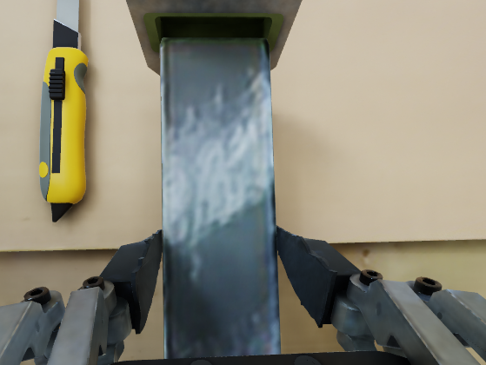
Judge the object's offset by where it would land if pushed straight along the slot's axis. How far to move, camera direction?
7 mm toward the camera.
